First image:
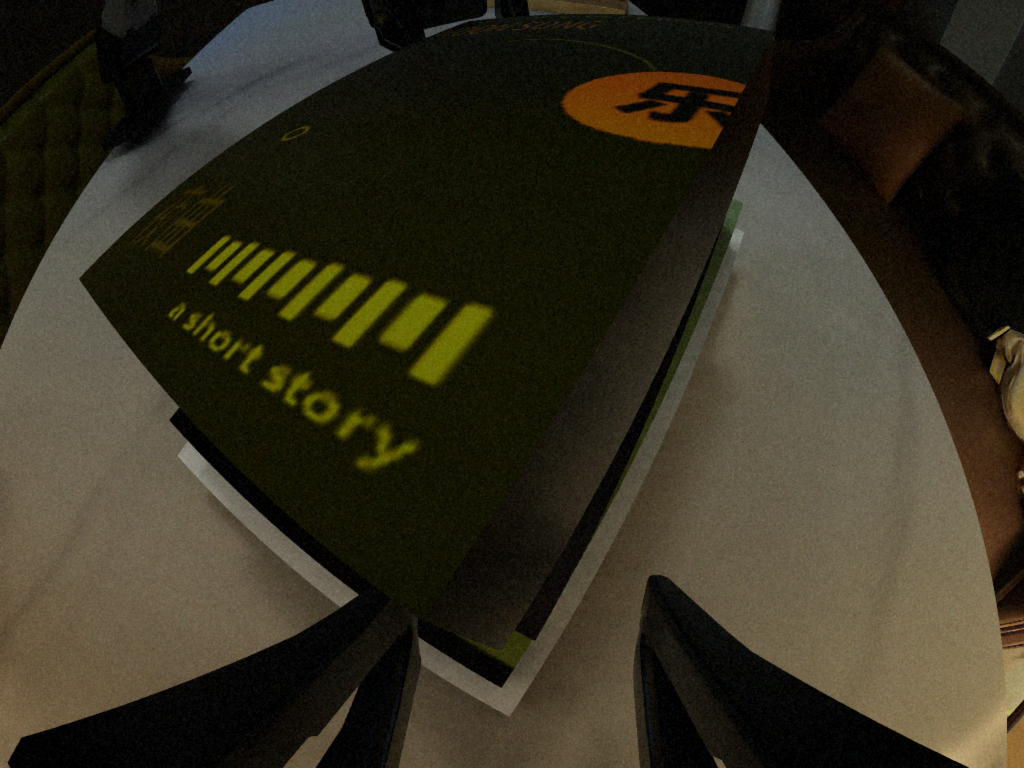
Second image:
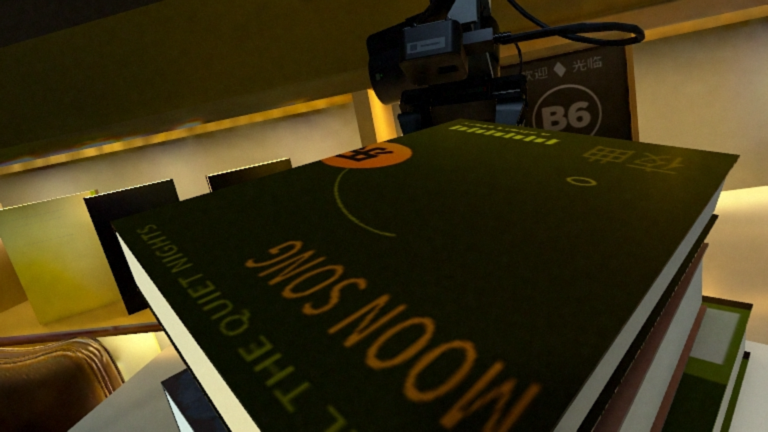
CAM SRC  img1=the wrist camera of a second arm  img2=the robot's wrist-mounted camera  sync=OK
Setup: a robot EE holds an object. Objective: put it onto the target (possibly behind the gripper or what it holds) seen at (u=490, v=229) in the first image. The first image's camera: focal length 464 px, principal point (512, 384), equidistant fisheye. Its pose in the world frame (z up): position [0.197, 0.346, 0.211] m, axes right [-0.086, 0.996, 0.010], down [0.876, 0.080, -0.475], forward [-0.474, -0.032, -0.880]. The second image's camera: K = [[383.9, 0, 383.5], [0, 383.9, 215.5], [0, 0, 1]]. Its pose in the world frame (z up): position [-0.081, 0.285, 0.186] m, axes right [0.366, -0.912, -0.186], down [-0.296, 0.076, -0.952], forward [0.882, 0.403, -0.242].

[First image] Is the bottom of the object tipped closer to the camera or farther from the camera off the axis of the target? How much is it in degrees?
closer, 9 degrees
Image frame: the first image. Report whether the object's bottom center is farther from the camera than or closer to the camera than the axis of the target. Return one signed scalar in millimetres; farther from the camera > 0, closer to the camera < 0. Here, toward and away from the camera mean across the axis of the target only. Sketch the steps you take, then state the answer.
The first image: bottom at (481, 168), target at (490, 229)
The second image: bottom at (452, 251), target at (456, 306)
Let g be the gap along the axis, d the offset away from the first image's camera, and s the offset to the right in the first image
s ≈ -2.1 mm
In the first image it looks 20.0 mm out along the axis: 0.74 g + 0.68 d + 0.01 s = 20.0
In the second image it looks 23.8 mm out along the axis: 0.88 g - 0.48 d + 0.06 s = 23.8
Solving: g = 27.1 mm, d = -0.1 mm
So: -0.1
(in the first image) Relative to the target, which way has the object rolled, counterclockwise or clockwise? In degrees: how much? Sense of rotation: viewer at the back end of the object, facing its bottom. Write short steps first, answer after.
Across its bottom, its midline runs from (336, 160) to (726, 213)
Matched to the target, that would run from (332, 162) to (727, 209)
So it's rolled about 2° clockwise
So: clockwise, 2 degrees
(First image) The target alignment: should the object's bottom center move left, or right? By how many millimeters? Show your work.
Bottom at (481, 168), target at (490, 229)
Gap along the axis ≈ 27.2 mm
Pushed straight on, it lands at (484, 230)
Its miss has a component of 5.9 px left
Scale that way ≈ 2.8 px/mm
Offset = 5.9 / 2.8 = 2.1 mm
So: right, 2.1 mm
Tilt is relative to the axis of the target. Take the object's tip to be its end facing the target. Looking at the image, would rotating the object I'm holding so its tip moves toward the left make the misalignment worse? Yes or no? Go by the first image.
No
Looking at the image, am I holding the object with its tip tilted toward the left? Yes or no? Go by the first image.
No
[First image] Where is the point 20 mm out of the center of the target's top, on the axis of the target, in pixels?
(488, 185)
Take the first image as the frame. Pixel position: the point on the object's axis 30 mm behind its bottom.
(460, 81)
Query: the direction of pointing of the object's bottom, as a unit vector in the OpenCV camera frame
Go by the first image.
[0.17, 0.59, 0.79]
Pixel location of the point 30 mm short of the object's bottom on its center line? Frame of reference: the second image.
(454, 187)
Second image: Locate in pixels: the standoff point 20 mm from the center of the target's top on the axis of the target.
(449, 266)
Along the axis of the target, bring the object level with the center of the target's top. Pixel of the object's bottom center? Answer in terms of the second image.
(460, 306)
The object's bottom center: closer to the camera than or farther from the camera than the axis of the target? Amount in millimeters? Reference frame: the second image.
closer, 0.1 mm
